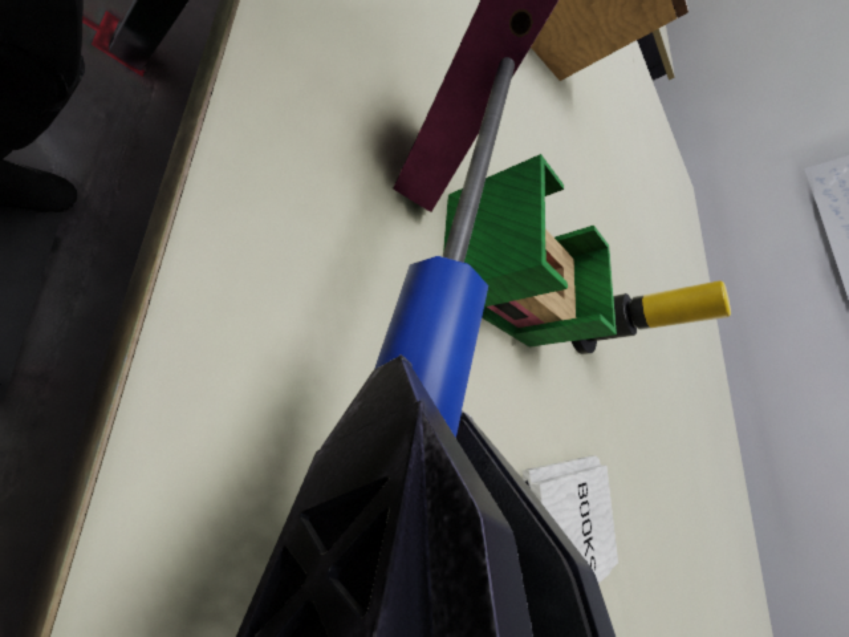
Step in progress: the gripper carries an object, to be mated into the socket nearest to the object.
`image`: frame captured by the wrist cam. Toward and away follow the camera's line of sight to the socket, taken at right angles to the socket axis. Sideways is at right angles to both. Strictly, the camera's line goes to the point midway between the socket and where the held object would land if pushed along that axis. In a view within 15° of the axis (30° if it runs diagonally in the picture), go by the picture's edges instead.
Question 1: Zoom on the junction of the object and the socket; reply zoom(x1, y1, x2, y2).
zoom(390, 0, 570, 180)
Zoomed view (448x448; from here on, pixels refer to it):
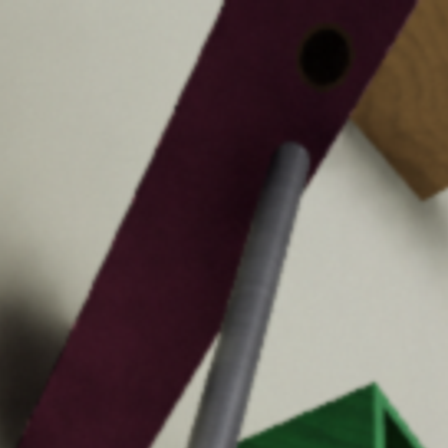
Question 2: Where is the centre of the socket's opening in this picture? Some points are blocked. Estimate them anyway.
(324, 57)
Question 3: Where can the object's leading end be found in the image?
(292, 154)
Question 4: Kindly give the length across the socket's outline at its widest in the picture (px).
57 px
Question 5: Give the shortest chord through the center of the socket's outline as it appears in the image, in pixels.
47 px
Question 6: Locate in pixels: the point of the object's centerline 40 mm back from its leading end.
(229, 383)
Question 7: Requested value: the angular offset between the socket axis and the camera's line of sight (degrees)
17°
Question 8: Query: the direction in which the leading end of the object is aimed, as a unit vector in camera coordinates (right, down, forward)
[0.24, -0.83, 0.49]
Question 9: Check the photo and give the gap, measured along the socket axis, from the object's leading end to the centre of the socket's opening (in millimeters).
2 mm
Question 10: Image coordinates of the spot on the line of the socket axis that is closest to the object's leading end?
(321, 62)
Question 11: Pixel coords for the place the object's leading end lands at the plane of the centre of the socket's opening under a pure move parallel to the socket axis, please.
(295, 149)
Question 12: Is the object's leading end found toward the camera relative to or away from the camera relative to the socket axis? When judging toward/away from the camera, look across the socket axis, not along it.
away
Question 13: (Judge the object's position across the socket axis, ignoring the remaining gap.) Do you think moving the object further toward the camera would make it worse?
No
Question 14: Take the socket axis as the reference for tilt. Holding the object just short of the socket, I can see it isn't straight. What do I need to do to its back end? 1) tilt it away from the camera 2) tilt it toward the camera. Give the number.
2
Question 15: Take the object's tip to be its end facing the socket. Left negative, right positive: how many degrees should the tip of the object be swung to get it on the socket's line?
8°
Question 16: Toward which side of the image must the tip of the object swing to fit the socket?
Right
